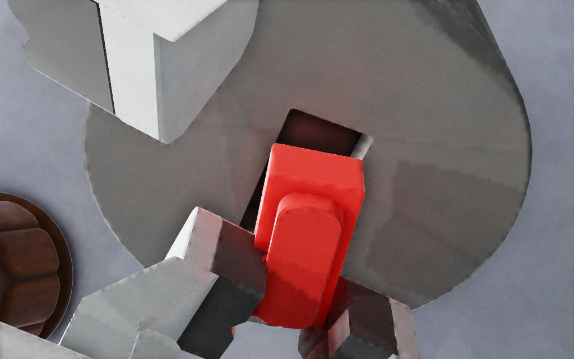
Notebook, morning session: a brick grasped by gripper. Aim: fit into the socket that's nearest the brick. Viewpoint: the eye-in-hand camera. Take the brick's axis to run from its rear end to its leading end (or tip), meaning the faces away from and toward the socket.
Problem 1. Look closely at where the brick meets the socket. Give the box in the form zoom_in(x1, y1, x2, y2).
zoom_in(170, 0, 470, 300)
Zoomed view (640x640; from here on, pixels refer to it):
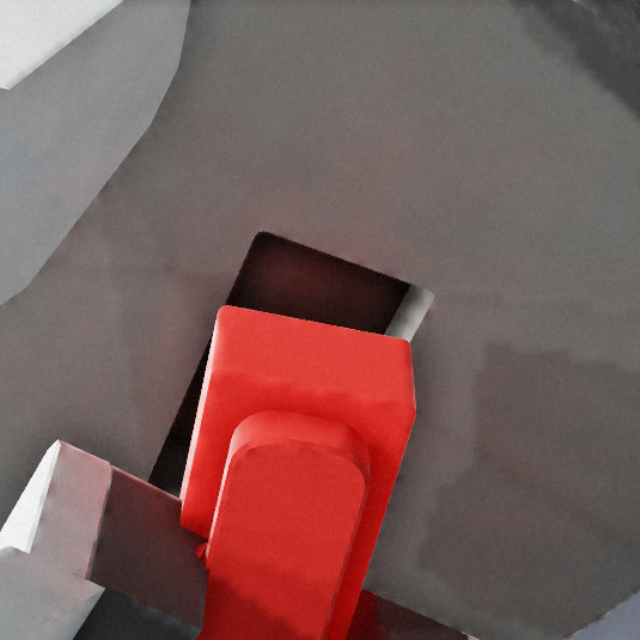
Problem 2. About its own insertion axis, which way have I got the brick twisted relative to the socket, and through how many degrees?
Counterclockwise, through 10 degrees.
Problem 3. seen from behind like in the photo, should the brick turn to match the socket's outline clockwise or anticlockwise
clockwise
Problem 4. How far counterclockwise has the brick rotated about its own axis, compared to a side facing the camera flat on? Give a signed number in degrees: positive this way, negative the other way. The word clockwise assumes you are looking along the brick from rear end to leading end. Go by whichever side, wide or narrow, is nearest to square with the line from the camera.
-9
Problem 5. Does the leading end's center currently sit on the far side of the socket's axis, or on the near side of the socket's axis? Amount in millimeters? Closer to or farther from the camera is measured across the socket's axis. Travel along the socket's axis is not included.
Far side, 1 mm
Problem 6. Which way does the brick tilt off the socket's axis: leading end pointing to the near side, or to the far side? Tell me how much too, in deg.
Far side, 5°
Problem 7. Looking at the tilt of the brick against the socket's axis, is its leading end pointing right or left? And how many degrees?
Left, 1°
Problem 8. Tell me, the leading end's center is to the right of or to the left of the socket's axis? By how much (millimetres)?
0 mm
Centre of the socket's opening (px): [280, 397]
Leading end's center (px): [277, 475]
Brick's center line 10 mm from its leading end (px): [274, 548]
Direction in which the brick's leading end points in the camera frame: [0.05, -0.53, 0.84]
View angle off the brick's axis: 36°
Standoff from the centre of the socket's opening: 10 mm
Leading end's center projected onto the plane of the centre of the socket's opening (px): [283, 402]
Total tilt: 5°
